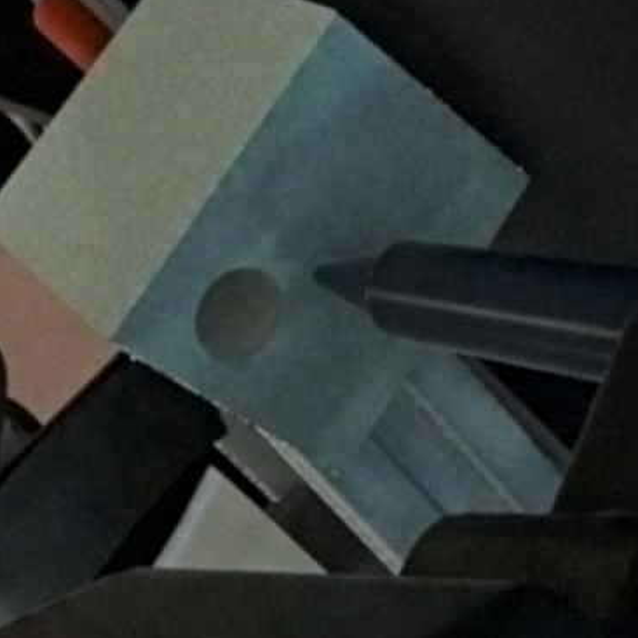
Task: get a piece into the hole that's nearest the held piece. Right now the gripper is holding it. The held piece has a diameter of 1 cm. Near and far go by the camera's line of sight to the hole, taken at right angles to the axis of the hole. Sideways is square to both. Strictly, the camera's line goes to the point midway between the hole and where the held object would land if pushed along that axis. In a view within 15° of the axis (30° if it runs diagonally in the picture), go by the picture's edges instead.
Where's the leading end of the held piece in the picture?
(318, 274)
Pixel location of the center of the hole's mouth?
(239, 314)
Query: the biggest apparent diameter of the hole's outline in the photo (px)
100
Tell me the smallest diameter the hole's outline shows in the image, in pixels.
80
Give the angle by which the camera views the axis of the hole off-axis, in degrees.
34
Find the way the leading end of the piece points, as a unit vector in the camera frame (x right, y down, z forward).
[-0.69, 0.04, 0.73]
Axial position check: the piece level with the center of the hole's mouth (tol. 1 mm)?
no
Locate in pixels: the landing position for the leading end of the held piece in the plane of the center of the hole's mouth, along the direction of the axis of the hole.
(277, 249)
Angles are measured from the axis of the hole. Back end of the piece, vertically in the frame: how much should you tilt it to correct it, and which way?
13°, down
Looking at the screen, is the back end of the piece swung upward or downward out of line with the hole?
upward
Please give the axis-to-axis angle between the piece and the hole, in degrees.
13
